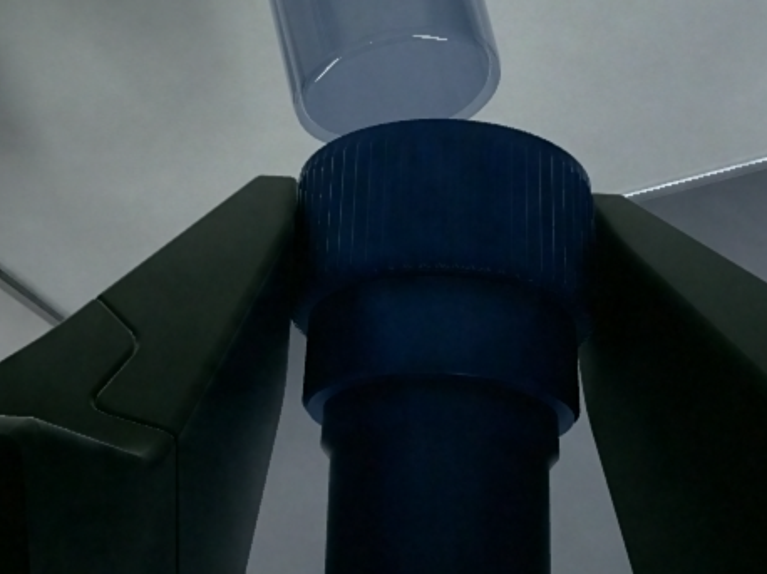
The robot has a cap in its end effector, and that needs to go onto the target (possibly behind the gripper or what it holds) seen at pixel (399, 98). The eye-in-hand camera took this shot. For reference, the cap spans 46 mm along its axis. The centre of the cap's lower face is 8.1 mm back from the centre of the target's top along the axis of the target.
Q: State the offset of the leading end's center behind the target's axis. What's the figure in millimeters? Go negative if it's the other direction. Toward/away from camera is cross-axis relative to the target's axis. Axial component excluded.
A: 5

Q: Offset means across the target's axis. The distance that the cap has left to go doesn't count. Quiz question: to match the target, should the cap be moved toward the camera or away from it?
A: Toward it

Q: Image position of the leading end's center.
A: (442, 190)

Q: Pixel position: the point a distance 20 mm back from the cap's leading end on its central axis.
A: (439, 394)

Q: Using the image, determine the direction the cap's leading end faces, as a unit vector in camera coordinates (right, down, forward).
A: [0.07, -0.84, 0.53]

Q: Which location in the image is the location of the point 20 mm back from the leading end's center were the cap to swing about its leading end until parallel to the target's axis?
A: (494, 391)

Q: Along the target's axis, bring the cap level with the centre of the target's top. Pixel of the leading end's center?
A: (424, 119)
